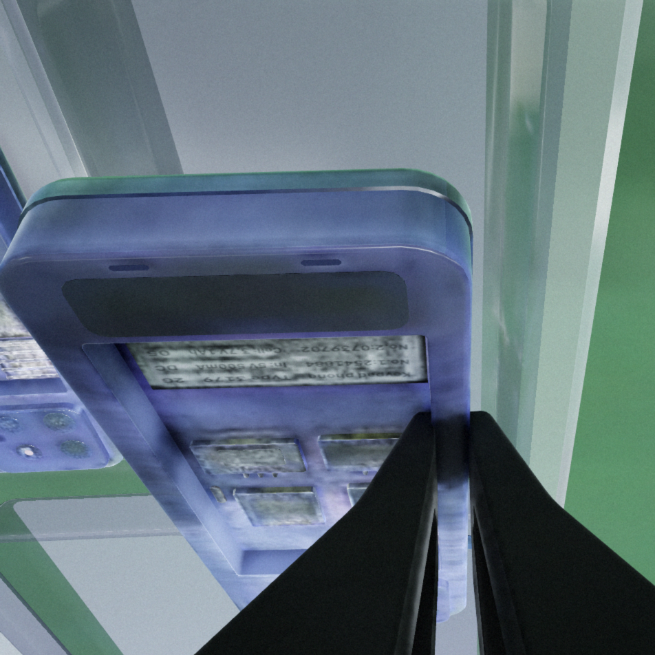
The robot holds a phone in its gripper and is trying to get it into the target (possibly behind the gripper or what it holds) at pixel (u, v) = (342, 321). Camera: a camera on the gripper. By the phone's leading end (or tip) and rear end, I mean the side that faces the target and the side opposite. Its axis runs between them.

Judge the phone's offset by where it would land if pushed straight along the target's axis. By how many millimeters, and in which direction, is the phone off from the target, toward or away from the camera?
1.2 mm toward the camera
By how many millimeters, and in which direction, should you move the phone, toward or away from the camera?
1.2 mm away from the camera
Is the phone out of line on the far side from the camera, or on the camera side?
On the camera side, 1.2 mm.
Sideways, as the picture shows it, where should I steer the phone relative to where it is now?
Further left
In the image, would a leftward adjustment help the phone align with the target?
Yes
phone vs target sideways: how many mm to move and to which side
0.8 mm, left
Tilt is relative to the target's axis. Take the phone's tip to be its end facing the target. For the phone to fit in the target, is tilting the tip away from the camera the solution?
Yes
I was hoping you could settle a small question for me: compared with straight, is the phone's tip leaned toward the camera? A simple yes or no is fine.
Yes
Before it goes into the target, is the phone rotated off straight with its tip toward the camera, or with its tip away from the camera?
It's rotated with its tip toward the camera.
